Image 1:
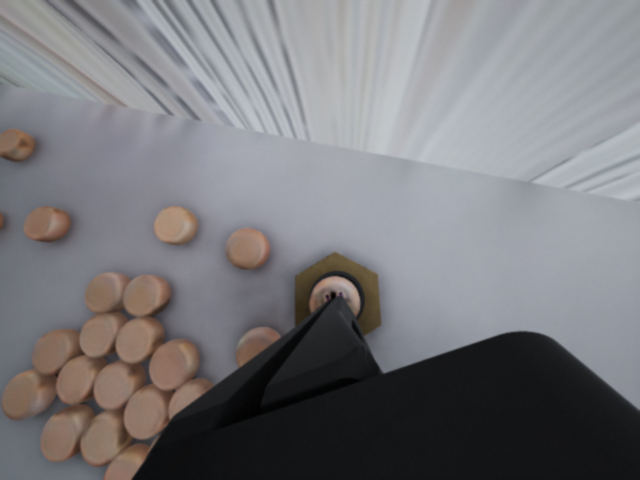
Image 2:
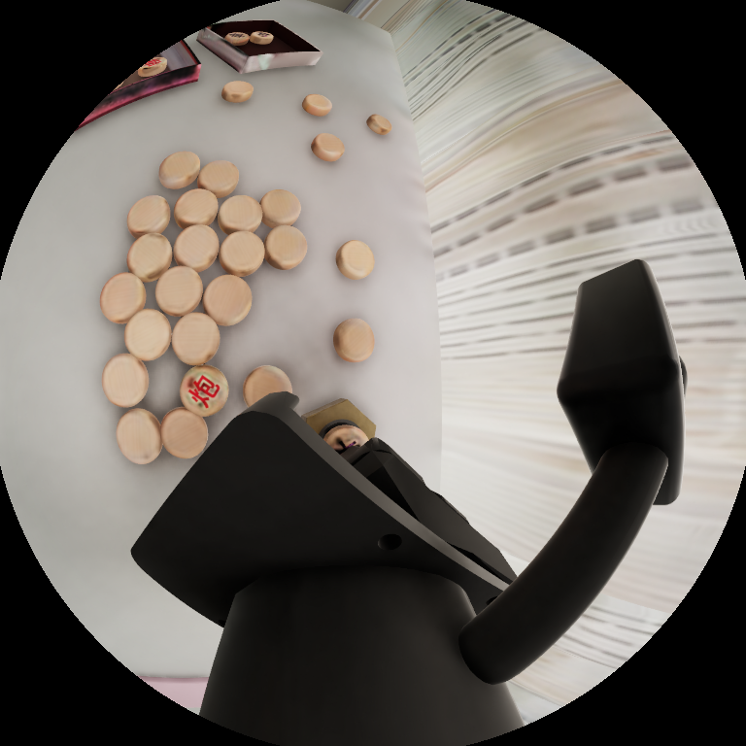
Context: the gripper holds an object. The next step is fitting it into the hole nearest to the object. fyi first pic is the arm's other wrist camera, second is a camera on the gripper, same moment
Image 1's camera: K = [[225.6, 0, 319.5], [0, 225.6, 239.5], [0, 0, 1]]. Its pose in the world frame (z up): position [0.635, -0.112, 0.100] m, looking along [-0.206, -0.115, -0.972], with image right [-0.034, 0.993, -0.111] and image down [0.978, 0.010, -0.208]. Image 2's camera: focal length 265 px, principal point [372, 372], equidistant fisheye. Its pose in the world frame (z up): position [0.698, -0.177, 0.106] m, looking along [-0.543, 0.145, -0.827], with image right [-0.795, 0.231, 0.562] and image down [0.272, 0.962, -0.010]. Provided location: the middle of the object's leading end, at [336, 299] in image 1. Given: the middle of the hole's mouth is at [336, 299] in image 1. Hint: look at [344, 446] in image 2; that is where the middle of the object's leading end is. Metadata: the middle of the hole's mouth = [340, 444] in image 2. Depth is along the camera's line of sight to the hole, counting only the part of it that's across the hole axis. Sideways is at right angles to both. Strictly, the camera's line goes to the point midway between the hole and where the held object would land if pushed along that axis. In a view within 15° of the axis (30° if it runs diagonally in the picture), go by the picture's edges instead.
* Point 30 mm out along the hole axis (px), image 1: [333, 302]
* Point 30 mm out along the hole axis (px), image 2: [367, 457]
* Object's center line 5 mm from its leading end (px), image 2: [345, 448]
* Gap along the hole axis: 4.0 mm
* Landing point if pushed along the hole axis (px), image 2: [341, 444]
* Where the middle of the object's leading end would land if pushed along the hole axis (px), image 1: [336, 299]

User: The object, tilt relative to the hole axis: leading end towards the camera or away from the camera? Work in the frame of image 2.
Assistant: Away

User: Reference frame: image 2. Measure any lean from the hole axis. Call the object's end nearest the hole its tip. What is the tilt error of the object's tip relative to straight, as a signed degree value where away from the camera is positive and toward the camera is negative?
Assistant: +16°

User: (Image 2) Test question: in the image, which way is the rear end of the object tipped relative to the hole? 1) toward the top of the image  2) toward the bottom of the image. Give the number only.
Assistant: 2

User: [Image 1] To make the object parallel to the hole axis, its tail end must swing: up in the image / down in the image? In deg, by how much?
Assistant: 16 degrees up

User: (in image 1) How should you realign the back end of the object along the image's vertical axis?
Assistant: Tilt it up

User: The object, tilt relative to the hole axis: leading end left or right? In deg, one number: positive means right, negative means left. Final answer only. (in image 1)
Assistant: 6

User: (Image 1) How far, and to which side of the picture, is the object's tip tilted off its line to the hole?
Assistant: 6° to the right
